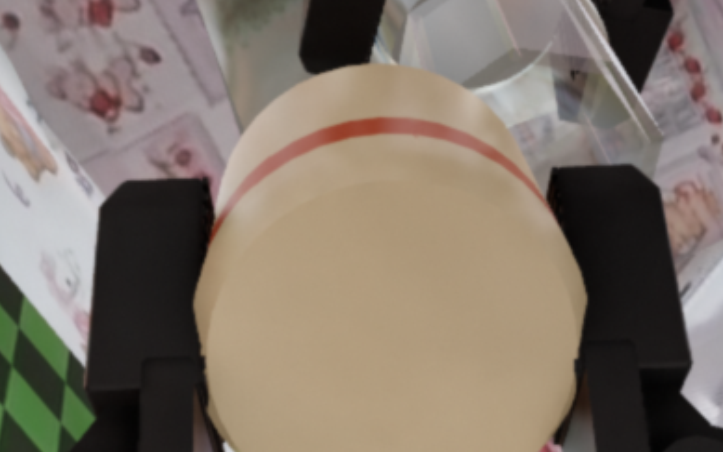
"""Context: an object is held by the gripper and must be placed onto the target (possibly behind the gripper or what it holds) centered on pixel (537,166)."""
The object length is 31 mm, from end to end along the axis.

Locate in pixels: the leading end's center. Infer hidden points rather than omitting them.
[376, 217]

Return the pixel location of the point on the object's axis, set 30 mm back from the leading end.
[392, 349]

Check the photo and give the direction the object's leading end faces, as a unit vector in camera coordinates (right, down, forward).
[-0.05, -0.30, 0.95]

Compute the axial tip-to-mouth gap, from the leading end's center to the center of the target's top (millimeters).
3.4 mm

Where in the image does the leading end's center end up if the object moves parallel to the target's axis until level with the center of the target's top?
[374, 202]

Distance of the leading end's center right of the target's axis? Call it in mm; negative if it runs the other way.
-16.1

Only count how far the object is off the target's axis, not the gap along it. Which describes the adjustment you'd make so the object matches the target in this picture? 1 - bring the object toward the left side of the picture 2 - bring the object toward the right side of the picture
2

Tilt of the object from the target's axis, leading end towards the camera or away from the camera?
Away

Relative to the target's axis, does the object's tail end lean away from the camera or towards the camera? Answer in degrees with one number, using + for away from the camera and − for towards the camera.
-6
